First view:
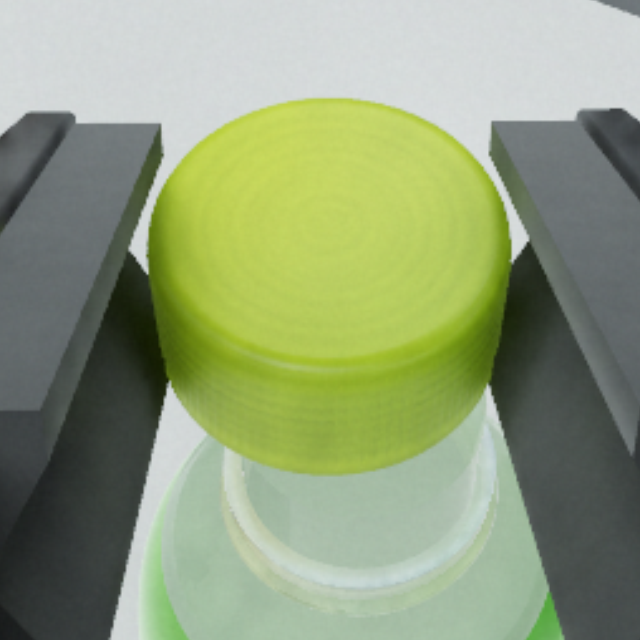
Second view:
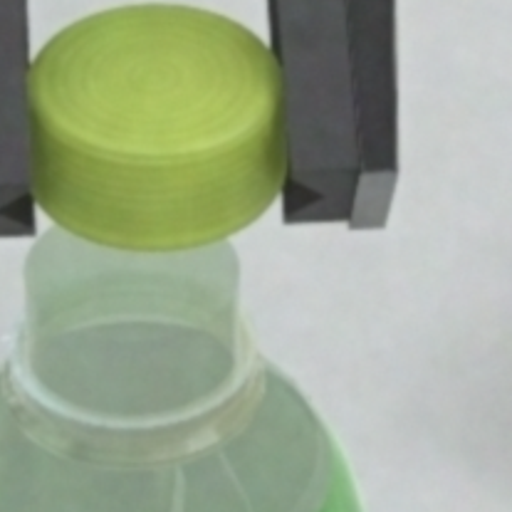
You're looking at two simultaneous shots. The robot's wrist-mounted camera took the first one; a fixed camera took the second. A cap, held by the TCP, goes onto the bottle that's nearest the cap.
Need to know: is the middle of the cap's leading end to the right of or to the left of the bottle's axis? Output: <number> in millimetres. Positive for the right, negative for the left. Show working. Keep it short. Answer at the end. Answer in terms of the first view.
Lower end at (329, 332), bottle at (360, 405)
Gap along the axis ≈ 14.2 mm
Pushed straight on, it lands at (330, 419)
Its miss has a component of 29.8 px to the left
Scale that way ≈ 9.85 px/mm
Offset = 29.8 / 9.85 = 3.0 mm
Final answer: -3.0
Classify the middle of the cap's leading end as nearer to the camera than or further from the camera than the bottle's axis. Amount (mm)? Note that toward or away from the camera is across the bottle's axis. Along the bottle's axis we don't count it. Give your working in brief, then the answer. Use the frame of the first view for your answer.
The first view: lower end at (329, 332), bottle at (360, 405)
The second view: lower end at (155, 163), bottle at (131, 269)
Let g be the gap along the axis, d the offset away from the first view's camera, and s the offset to the right in the first view
s ≈ -3.0 mm
In the first view it looks 6.3 mm out along the axis: 0.55 g + 0.84 d + 0.02 s = 6.3
In the second view it looks 12.1 mm out along the axis: 0.78 g - 0.63 d = 12.1
Solving: g = 14.1 mm, d = -1.7 mm
Final answer: 1.7 mm nearer
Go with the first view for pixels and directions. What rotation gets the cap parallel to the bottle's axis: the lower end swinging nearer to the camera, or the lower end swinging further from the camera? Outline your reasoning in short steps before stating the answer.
If it were straight, the cap would be seen about 36° from end-on
It's seen about 40° from end-on
Its tail end leans 40 - 36 = 4° further from the camera, so its lower end points nearer to the camera
Final answer: further
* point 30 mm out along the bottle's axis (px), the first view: (366, 187)
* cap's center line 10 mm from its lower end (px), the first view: (329, 250)
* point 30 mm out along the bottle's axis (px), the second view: (127, 61)
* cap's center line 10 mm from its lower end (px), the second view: (154, 96)
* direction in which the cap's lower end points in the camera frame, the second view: [0.01, 0.81, 0.59]
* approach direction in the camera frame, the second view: [0.00, 0.84, 0.54]
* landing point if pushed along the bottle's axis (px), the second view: (156, 259)
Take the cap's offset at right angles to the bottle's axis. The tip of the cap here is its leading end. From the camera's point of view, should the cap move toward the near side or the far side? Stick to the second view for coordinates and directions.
Toward the near side.
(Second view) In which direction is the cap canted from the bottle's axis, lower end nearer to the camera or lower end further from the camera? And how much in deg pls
3° further
